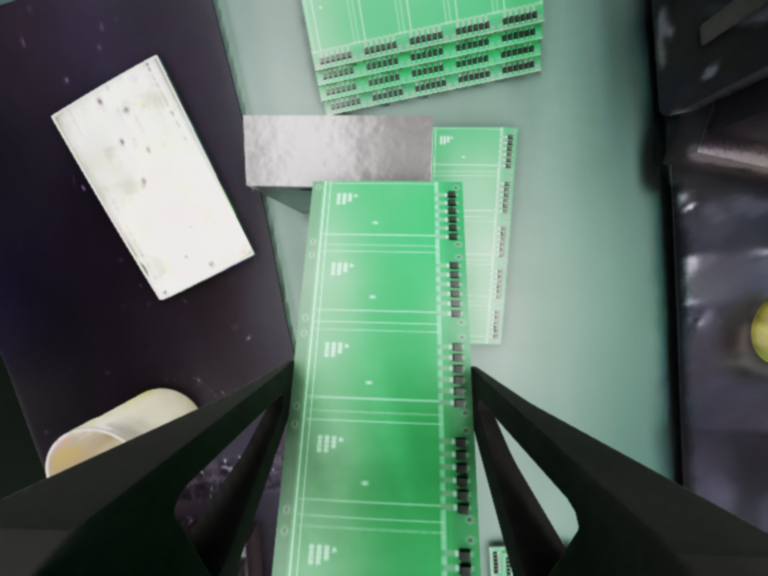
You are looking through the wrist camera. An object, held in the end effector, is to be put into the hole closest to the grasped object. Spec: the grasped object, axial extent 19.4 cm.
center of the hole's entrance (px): [338, 190]
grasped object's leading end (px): [386, 182]
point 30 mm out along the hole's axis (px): [338, 238]
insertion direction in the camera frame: [0.02, -0.99, -0.12]
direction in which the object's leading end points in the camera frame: [0.03, -0.98, 0.21]
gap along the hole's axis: 1.1 mm
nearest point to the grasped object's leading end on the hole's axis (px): [338, 191]
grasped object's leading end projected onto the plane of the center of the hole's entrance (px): [386, 180]
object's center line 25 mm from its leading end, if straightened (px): [385, 229]

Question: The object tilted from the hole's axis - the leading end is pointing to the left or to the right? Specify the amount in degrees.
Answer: 2 degrees right

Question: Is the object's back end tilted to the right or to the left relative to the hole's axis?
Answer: left

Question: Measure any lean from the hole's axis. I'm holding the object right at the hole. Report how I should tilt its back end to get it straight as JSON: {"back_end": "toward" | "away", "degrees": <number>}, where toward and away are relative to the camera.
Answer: {"back_end": "away", "degrees": 19}

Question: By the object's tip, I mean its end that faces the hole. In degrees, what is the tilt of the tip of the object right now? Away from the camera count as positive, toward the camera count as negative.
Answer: +19°

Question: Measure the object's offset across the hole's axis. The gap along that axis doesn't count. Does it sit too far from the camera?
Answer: No.

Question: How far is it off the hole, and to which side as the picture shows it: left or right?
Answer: 28.1 mm to the right
